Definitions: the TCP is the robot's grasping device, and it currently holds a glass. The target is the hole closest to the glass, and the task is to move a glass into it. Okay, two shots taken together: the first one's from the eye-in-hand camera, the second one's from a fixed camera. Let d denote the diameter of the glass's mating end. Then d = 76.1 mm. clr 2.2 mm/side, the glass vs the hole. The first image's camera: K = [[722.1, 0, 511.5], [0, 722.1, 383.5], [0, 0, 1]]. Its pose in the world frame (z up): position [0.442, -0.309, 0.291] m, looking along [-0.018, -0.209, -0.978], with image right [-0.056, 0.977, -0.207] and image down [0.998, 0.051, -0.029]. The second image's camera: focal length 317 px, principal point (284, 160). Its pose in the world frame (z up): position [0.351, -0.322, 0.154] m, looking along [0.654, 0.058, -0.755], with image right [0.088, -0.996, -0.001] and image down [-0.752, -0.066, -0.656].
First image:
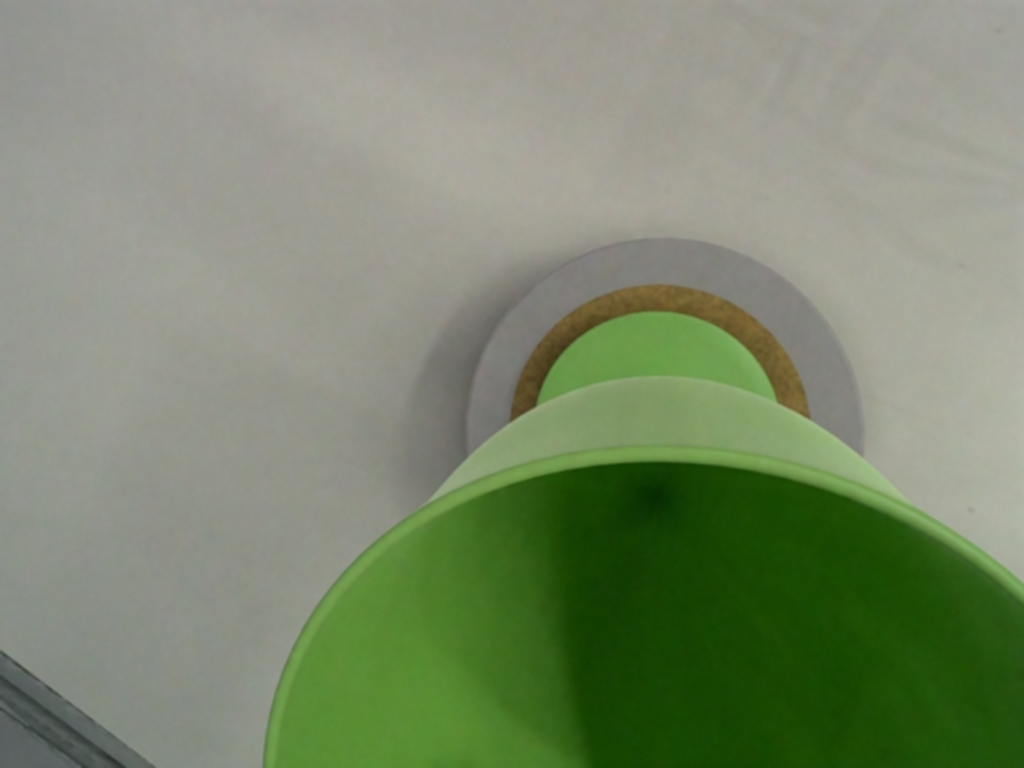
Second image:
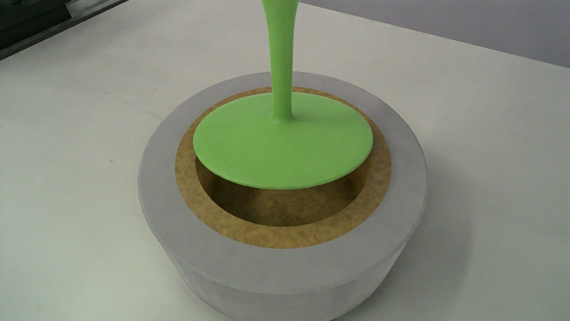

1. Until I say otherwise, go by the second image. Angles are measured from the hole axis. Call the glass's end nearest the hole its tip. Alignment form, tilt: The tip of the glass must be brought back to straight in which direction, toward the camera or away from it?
The tip must be brought back 12° away from the camera.

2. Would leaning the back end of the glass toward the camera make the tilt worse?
No

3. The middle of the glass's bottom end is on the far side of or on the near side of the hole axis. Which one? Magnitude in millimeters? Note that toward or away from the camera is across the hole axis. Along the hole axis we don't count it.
0.5 mm to the near side

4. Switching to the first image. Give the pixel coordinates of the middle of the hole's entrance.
(654, 431)

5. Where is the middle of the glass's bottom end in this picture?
(653, 431)

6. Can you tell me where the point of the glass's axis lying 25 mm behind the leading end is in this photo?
(654, 453)

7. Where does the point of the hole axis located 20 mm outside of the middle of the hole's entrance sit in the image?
(653, 434)

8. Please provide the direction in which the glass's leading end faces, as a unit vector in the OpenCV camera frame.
[0.18, -0.18, 0.97]

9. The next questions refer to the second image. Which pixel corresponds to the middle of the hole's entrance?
(283, 149)

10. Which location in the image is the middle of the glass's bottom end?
(283, 132)

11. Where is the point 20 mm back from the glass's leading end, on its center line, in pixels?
(282, 89)

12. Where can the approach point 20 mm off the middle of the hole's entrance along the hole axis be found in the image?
(283, 116)

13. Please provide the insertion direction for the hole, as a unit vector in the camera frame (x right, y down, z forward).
[0.00, 0.66, 0.75]

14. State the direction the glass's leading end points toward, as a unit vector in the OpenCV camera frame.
[0.01, 0.80, 0.60]

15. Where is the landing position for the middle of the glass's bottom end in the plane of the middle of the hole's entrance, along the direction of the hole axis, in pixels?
(283, 150)

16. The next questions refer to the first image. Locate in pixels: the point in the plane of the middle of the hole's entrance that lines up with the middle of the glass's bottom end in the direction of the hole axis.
(654, 430)

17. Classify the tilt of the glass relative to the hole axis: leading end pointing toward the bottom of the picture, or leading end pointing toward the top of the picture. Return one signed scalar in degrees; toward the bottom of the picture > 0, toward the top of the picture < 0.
-12

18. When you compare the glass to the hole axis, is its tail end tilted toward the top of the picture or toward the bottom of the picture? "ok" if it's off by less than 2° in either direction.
down
